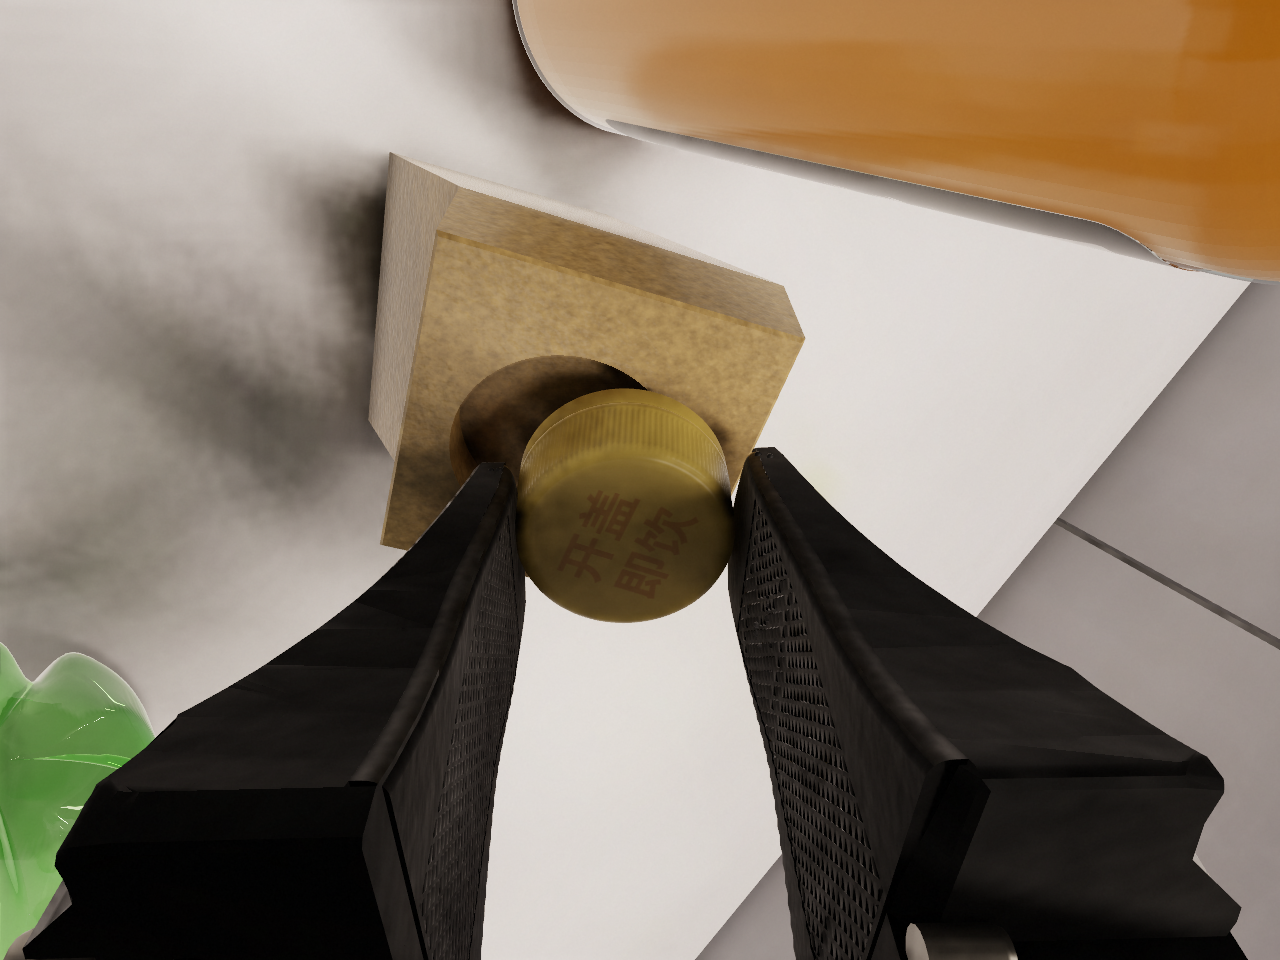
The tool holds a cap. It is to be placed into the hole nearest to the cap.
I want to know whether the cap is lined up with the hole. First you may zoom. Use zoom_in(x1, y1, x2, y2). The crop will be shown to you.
zoom_in(350, 80, 920, 650)
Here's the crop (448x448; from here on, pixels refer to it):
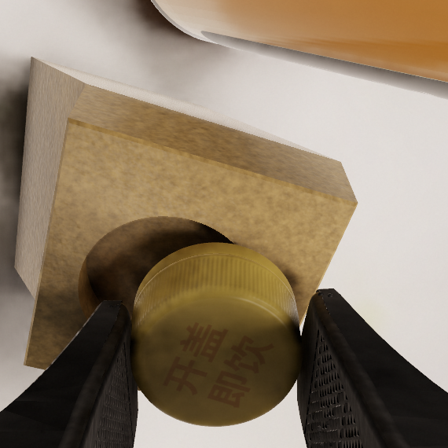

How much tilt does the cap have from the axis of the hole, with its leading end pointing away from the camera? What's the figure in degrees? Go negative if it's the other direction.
2

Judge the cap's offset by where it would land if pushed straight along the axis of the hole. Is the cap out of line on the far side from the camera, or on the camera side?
On the far side from the camera, 1.0 mm.

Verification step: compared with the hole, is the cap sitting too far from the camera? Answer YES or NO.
YES
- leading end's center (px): (215, 313)
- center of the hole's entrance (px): (167, 296)
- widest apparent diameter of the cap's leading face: 161 px
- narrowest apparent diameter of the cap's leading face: 135 px
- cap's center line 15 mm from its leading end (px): (216, 360)
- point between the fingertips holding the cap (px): (215, 343)
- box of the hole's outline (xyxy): [78, 216, 255, 364]
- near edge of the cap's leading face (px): (220, 241)
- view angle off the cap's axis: 33°
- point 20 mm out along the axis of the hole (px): (160, 360)
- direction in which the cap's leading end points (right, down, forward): [-0.03, -0.55, 0.84]
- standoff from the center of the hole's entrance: 3.8 mm
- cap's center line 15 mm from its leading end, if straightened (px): (215, 363)
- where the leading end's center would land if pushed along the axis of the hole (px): (215, 302)
